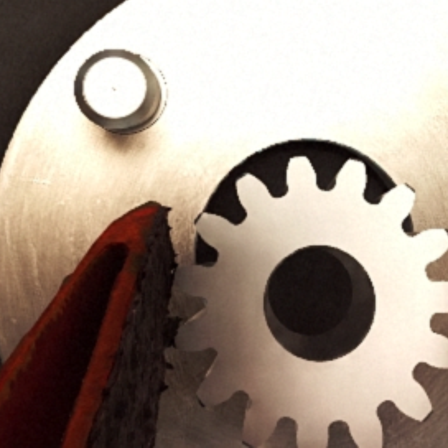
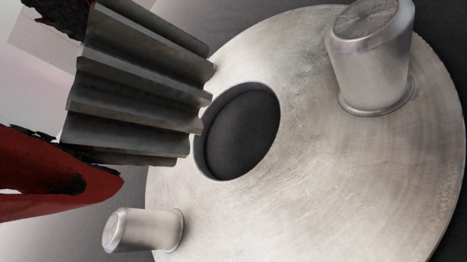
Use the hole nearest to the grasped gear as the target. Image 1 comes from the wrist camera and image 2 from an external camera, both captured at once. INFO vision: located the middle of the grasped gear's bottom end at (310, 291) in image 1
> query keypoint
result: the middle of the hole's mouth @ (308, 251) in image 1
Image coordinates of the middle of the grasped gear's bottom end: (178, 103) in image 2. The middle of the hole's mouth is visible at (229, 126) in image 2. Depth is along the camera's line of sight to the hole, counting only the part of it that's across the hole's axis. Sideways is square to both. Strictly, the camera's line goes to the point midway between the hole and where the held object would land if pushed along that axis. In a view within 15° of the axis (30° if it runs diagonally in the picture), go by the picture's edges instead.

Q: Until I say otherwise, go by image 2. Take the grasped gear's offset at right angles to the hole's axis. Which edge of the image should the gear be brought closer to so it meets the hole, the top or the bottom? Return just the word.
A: top

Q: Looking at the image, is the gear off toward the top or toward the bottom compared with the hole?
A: It's off toward the bottom of the image.
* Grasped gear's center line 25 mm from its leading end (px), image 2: (82, 75)
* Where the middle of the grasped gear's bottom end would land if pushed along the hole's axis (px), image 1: (282, 255)
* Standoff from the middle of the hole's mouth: 29.3 mm
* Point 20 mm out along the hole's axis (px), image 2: (198, 105)
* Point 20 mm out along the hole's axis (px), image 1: (329, 272)
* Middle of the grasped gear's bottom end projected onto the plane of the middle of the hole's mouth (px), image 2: (231, 136)
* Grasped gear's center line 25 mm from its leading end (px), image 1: (319, 302)

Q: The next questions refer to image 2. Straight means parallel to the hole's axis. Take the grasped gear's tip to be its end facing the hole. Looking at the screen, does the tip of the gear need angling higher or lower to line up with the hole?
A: Lower

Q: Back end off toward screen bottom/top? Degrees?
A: Toward screen bottom, 15°

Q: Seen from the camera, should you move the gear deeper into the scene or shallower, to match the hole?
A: Deeper

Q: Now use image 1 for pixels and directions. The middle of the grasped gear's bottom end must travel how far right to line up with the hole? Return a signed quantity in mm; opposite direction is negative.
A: 5.9
